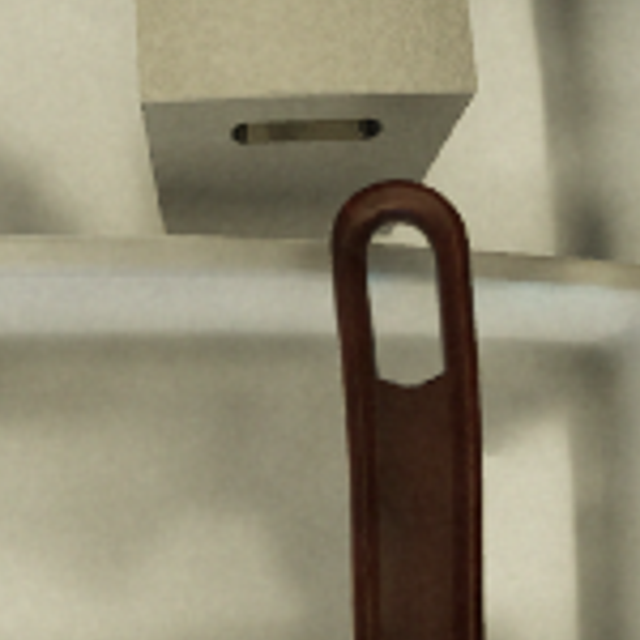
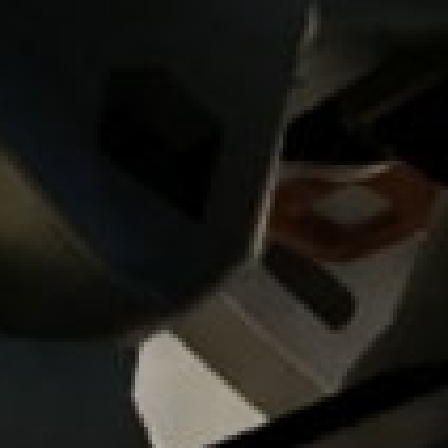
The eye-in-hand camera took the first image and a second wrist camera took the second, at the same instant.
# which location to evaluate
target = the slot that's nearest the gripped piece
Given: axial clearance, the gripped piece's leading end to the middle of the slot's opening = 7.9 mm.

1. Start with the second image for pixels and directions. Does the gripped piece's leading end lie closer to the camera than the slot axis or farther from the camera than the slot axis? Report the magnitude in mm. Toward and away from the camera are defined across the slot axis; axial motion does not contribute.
Closer, 6 mm
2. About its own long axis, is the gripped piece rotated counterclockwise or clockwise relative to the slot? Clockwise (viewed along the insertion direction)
Counterclockwise
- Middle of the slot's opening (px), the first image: (307, 131)
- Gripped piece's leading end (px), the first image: (393, 180)
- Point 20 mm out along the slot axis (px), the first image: (316, 264)
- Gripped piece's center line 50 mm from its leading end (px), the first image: (414, 529)
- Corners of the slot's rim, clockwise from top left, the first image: (231, 123), (386, 118), (378, 139), (230, 144)
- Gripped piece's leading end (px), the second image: (289, 230)
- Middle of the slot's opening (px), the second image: (310, 282)
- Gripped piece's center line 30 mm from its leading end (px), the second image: (392, 188)
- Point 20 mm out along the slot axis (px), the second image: (374, 261)
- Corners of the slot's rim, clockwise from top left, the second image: (282, 226), (362, 302), (339, 338), (256, 260)
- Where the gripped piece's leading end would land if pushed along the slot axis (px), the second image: (266, 239)
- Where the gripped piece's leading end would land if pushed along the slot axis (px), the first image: (389, 129)
